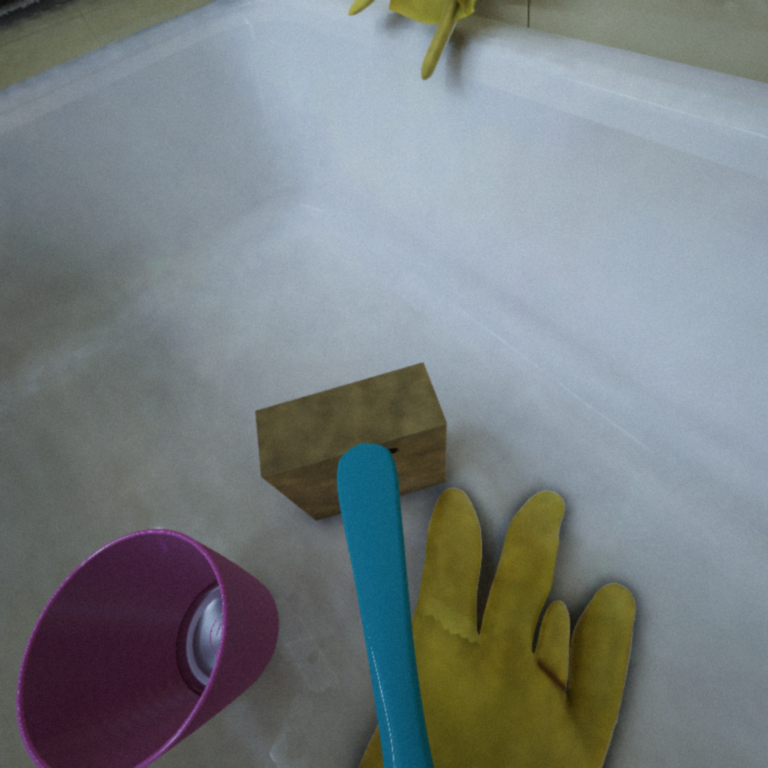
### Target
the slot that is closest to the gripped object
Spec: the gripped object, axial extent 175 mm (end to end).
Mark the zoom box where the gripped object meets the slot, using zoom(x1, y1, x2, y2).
zoom(200, 330, 520, 650)
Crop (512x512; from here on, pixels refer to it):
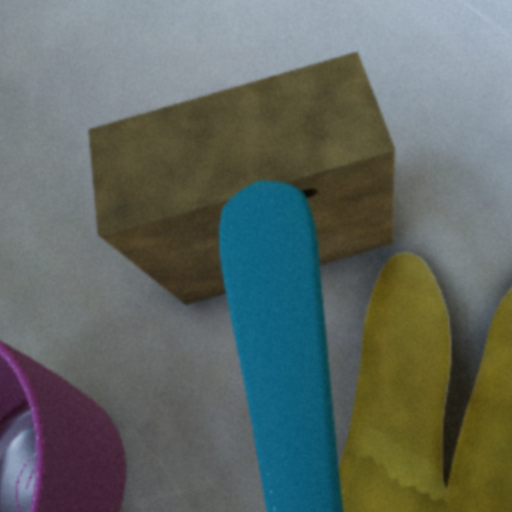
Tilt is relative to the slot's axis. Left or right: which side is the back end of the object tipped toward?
Left
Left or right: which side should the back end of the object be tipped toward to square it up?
Right
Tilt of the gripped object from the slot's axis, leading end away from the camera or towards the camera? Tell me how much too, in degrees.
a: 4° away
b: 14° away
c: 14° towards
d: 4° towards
b
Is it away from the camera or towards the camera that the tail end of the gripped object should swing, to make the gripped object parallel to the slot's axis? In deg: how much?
Away, 14°
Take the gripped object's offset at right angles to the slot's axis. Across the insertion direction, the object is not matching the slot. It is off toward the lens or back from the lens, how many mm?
Toward the lens, 17.3 mm.
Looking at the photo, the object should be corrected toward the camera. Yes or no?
No
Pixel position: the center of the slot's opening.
[275, 202]
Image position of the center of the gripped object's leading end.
[260, 185]
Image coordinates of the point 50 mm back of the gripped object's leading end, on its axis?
[288, 384]
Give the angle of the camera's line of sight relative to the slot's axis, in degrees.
68°
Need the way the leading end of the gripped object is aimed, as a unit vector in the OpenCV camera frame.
[-0.15, -0.68, 0.72]
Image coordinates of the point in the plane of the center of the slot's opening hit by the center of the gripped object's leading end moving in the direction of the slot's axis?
[258, 179]
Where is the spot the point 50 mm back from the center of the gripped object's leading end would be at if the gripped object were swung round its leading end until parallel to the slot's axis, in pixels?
[311, 394]
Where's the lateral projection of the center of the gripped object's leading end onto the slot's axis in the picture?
[277, 207]
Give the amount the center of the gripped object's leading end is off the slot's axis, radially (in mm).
17.5 mm
